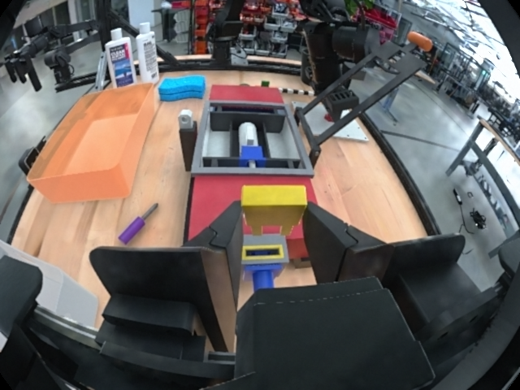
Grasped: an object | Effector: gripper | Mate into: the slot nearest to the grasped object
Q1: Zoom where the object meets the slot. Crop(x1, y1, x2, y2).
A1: crop(220, 130, 360, 270)
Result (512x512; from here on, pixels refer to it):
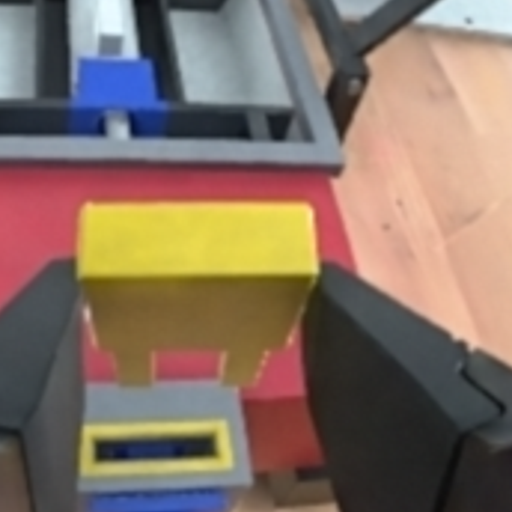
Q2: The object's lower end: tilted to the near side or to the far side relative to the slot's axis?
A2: far side
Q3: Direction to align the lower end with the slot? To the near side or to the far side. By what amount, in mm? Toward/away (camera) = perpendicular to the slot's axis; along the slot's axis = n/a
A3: 2.5 mm to the near side
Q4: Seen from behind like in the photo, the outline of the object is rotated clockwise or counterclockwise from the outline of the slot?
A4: clockwise
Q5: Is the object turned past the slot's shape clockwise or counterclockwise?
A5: clockwise
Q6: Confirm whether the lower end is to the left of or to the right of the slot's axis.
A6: right
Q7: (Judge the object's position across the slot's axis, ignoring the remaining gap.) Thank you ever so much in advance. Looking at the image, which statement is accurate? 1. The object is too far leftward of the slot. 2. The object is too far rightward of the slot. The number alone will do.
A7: 2
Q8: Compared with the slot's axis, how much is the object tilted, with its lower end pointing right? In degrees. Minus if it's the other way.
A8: 5
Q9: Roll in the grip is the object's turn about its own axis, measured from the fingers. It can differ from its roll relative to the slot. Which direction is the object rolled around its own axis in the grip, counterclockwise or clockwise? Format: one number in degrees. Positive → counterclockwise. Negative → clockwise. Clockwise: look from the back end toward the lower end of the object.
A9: -2
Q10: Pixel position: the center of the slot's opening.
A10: (156, 447)
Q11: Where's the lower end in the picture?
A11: (186, 383)
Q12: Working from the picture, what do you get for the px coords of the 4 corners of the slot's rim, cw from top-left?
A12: (92, 436), (216, 431), (220, 458), (93, 463)
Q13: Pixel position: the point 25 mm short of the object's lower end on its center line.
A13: (189, 339)
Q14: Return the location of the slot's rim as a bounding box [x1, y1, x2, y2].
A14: [92, 431, 220, 463]
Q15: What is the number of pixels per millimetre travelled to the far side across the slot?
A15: 4.0
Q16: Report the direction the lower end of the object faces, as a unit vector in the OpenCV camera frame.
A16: [0.02, 0.47, 0.88]
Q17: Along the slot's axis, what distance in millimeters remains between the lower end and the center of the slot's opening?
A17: 28.0 mm
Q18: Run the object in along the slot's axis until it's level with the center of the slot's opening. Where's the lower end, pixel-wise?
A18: (165, 440)
